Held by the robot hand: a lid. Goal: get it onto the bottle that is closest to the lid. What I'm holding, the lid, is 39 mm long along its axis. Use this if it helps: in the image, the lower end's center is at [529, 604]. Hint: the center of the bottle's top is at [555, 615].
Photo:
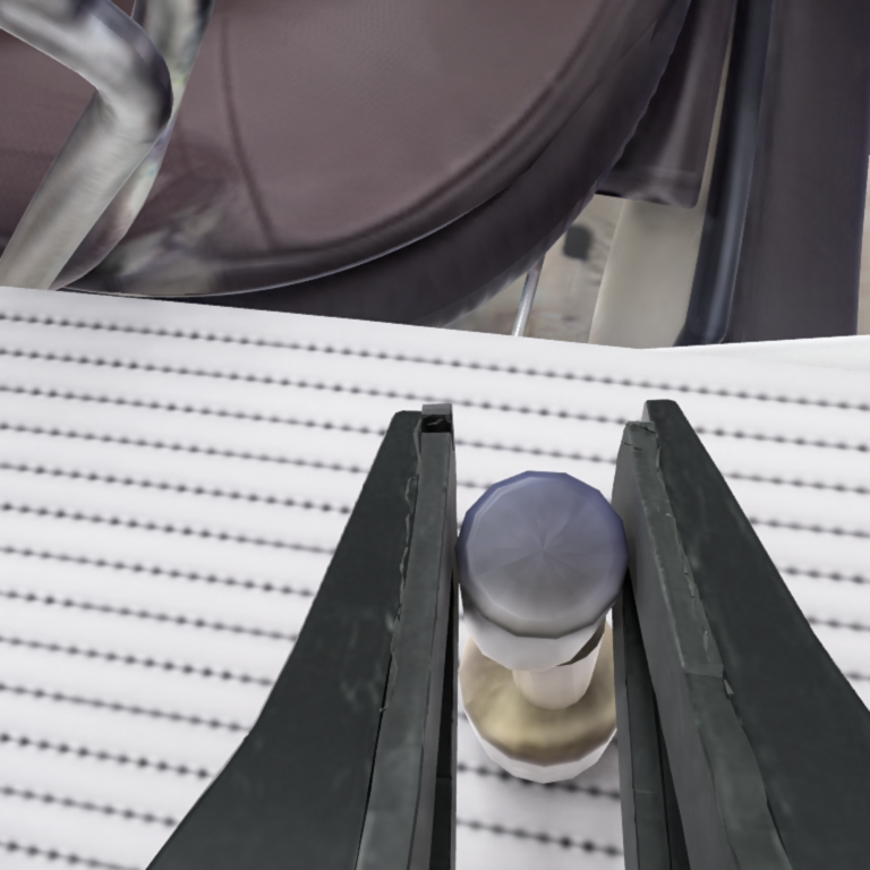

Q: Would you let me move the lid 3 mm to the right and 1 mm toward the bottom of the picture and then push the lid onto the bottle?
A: Not yet. Swing the lid's tail end 8° toward the top of the picture, pivoting on its lower end. Then make that move, and push it straight on.
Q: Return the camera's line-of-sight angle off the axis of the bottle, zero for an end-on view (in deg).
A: 13
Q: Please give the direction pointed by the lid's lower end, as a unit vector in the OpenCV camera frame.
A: [0.07, 0.28, 0.96]
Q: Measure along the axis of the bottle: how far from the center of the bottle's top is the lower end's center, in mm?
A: Hard to tell when looking along the axis: about 0 to 7 mm. A look from the side would help.
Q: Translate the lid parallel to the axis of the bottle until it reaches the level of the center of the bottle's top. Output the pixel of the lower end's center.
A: [529, 608]
